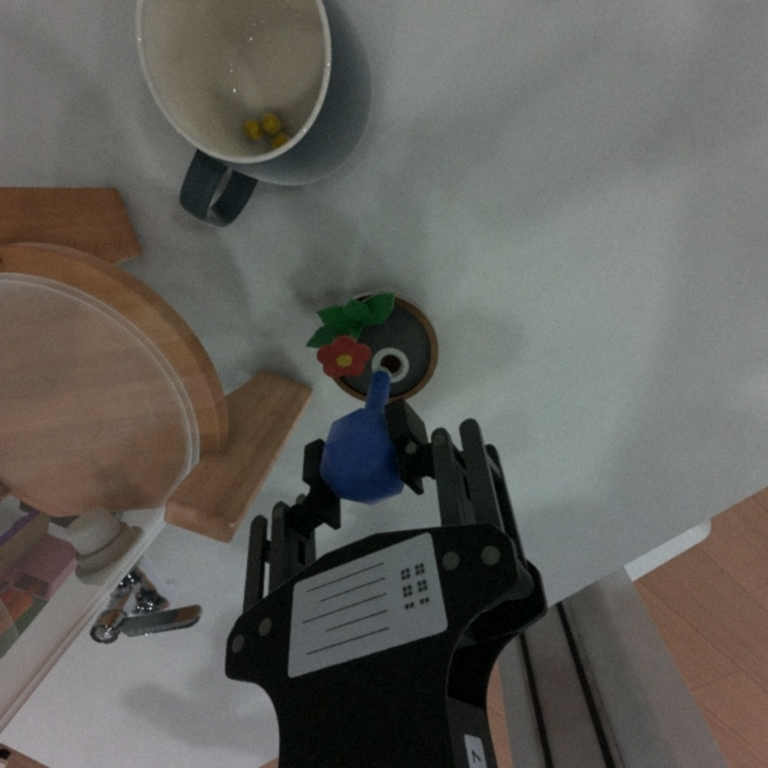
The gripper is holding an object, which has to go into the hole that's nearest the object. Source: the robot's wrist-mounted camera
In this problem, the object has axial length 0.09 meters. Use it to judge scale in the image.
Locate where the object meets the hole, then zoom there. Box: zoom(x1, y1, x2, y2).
zoom(330, 330, 430, 430)
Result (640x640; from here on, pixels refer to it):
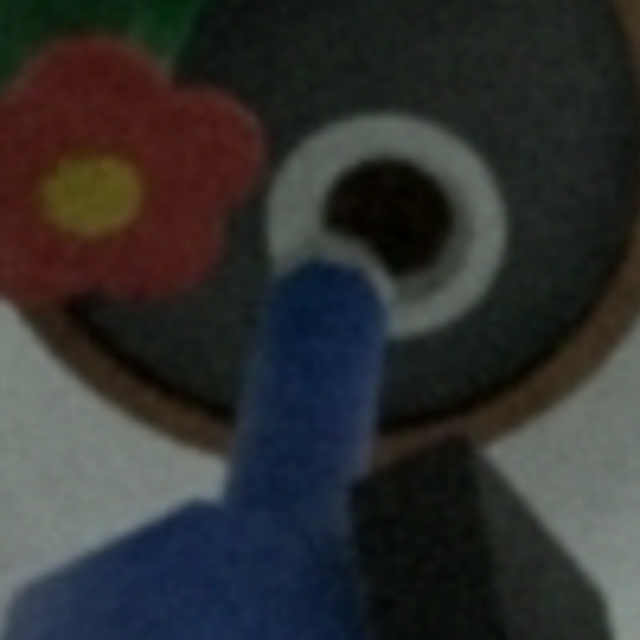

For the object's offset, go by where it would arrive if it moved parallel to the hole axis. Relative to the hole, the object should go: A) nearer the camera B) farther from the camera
B

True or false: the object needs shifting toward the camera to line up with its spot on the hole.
False

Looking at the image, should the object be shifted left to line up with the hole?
No

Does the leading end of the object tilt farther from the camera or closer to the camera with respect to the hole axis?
closer

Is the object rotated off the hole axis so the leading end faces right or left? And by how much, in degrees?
2 deg left

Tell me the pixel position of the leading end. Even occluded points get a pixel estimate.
(331,279)

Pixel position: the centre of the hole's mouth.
(385,227)

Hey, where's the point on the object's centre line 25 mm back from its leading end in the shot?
(305,421)

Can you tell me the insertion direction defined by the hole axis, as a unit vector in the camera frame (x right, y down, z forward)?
[0.09, -0.41, 0.91]

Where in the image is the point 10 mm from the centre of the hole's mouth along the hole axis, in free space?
(376,269)

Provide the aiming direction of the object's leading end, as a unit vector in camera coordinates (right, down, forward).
[0.08, -0.45, 0.89]

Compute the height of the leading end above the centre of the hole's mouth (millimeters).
22

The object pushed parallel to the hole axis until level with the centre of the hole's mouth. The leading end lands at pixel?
(355,184)

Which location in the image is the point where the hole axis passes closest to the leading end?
(364,325)
